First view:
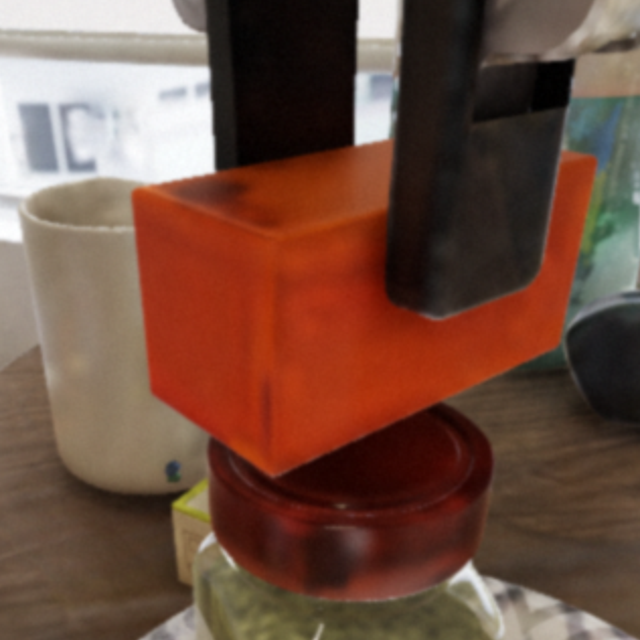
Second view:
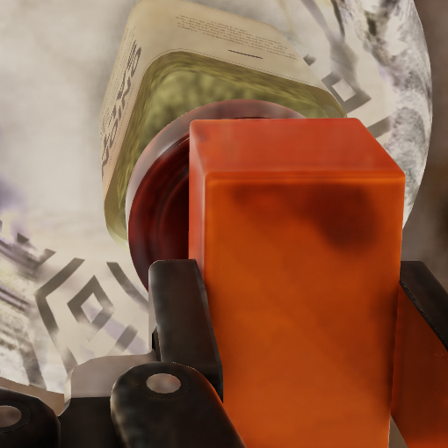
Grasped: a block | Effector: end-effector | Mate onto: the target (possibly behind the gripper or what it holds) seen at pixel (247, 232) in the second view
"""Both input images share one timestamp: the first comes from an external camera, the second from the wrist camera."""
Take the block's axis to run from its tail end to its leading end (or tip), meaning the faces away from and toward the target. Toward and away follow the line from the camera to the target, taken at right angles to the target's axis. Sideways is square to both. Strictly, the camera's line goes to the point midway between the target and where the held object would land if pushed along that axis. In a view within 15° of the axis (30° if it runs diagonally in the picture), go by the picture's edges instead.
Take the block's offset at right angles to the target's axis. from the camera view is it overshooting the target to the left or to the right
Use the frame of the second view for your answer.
to the right

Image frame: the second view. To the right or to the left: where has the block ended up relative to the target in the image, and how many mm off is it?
To the right, 0.6 mm

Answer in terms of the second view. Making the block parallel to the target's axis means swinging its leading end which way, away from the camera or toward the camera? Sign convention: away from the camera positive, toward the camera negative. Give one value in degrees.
0

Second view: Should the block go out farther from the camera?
No

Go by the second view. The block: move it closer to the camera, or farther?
Closer

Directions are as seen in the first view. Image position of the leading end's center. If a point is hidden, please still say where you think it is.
[364, 371]

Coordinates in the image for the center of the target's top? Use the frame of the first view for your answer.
[348, 442]

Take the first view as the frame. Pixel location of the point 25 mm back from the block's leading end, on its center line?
[376, 202]

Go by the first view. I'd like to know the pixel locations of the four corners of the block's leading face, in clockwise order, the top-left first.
[148, 396], [425, 298], [561, 348], [272, 482]

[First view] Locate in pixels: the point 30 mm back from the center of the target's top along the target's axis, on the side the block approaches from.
[359, 247]

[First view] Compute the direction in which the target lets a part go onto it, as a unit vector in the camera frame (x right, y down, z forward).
[0.01, 0.84, 0.54]

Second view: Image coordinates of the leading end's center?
[269, 280]

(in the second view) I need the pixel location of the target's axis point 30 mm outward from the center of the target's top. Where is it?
[274, 305]

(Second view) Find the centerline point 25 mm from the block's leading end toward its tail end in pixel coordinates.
[294, 349]

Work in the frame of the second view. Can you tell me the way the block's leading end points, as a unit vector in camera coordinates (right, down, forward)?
[0.01, -0.27, 0.96]

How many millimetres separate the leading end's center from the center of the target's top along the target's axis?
9.4 mm

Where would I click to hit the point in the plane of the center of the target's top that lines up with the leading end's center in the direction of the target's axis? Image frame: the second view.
[261, 258]

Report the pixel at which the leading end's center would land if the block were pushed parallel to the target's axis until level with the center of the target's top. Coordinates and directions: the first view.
[361, 425]

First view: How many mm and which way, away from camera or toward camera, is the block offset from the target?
5.6 mm away from the camera.

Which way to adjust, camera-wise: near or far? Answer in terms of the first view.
Near.

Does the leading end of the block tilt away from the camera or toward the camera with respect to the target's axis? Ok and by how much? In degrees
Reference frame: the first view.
Away, 1 deg
